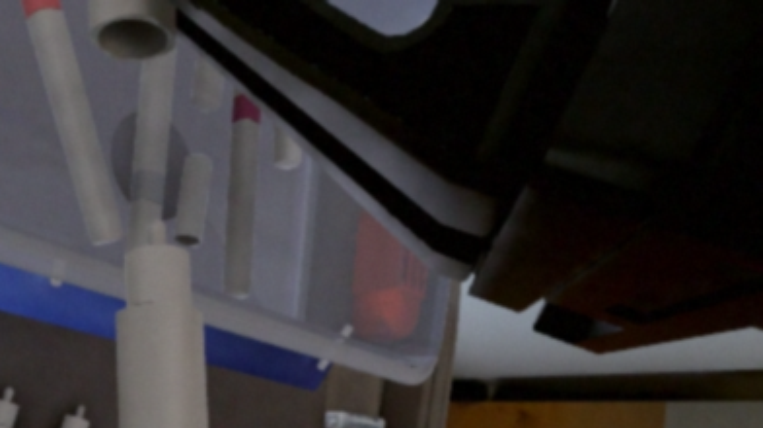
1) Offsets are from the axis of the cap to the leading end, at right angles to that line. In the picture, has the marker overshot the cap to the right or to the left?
It has overshot to the right.
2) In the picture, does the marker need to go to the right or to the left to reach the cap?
It needs to go to the left.
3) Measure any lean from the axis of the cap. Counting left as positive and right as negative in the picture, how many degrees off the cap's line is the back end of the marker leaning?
-1.5°
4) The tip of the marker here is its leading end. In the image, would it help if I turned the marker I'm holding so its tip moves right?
Yes
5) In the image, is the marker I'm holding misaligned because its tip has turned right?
No
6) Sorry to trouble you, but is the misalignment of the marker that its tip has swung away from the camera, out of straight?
Yes
